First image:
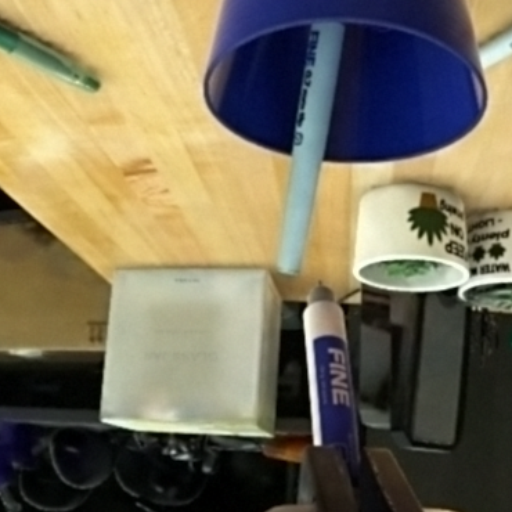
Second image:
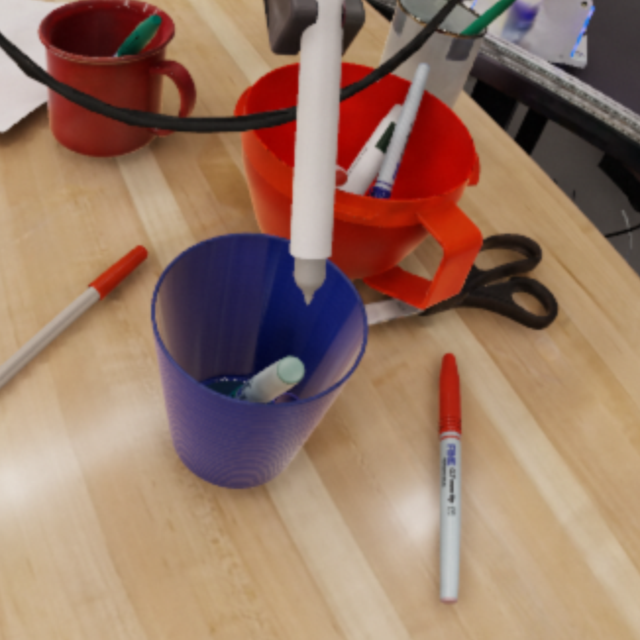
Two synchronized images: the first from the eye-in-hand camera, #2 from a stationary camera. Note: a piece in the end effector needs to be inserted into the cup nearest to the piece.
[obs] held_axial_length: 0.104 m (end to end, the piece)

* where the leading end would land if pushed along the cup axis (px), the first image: (324, 151)
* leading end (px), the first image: (319, 280)
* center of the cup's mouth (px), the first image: (345, 103)
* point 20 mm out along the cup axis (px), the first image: (344, 164)
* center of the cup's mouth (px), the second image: (261, 310)
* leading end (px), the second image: (308, 304)
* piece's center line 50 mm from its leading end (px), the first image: (332, 408)
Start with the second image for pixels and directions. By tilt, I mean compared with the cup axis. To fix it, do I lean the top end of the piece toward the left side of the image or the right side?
Right side
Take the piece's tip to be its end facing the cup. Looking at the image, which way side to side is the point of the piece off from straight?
Right
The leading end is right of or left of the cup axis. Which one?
right
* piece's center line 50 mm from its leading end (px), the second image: (316, 128)
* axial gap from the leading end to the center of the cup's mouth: 45 mm
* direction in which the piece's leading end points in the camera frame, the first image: [0.02, -0.80, 0.60]
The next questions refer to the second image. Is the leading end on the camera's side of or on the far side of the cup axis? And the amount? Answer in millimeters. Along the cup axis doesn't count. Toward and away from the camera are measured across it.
camera's side, 30 mm
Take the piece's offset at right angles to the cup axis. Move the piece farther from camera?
Yes
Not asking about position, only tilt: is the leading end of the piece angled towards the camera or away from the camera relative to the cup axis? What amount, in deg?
towards, 30°
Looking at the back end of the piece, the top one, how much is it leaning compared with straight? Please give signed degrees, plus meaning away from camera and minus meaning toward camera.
+30°
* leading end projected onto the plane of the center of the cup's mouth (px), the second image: (281, 386)
